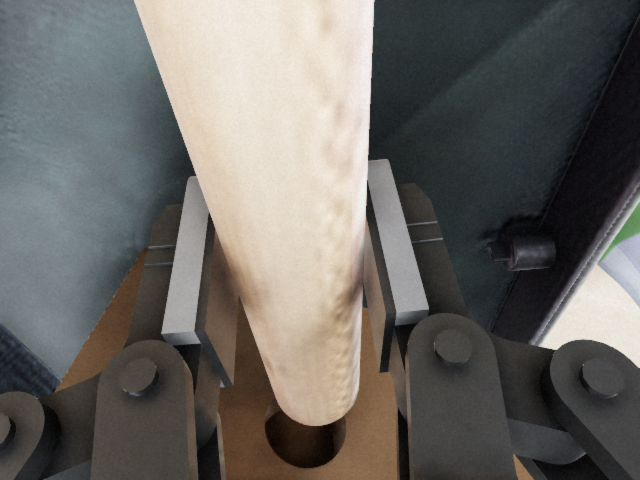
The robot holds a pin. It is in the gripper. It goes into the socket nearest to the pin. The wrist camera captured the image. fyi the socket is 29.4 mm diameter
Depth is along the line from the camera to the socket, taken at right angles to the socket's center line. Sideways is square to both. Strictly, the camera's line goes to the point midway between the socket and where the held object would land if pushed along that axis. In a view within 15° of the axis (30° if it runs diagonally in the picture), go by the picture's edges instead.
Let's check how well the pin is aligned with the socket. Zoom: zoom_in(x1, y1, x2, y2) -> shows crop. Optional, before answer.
zoom_in(180, 130, 530, 480)
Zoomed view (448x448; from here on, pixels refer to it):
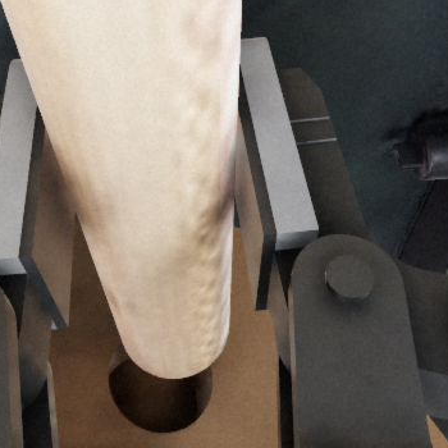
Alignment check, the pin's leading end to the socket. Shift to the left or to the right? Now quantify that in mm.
2.2 mm right
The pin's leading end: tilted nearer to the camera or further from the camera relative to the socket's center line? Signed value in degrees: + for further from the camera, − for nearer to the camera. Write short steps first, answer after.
Leading end at [174, 324]
50 mm back along its center line: [159, 224]
If it were straight, that would be at [221, 213]
The difference has a component of 31.1 px nearer to the camera
At about 4.29 px/mm, that's 31.1 / 4.29 = 7.2 mm
Its tail end leans asin(7.2 / 50) = 8° that way, so its leading end points further from the camera
Answer: +8
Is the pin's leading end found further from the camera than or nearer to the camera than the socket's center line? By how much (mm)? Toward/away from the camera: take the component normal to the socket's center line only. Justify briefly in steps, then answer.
Leading end at [174, 324], socket at [161, 376]
Gap along the axis ≈ 24.4 mm
Pushed straight in, it lands at [159, 361]
Its miss has a component of 12.7 px further from the camera
Scale that way ≈ 3.49 px/mm
Offset = 12.7 / 3.49 = 3.6 mm
Answer: 3.6 mm further
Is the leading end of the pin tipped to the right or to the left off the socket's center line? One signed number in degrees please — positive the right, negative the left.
+11
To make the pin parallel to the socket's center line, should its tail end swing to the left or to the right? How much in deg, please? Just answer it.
11 degrees right
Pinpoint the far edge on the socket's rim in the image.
[180, 331]
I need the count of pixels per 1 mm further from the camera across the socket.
3.5
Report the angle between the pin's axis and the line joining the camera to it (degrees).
21
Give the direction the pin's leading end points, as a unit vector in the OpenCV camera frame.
[0.05, 0.62, 0.78]
